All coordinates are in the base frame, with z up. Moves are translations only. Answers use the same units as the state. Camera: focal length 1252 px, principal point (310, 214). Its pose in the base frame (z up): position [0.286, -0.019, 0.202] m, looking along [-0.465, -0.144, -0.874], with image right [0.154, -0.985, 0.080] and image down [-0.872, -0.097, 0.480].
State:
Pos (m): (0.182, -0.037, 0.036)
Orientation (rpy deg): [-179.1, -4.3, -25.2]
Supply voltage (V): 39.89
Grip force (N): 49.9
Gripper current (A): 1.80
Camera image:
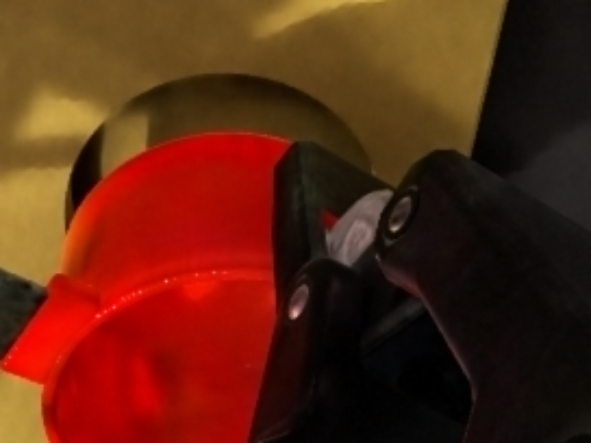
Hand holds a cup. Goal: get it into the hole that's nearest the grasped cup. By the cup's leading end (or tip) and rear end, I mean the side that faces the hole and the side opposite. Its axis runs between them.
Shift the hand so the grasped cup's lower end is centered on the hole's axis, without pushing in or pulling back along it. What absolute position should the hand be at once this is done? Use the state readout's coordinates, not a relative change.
(0.182, -0.037, 0.036)
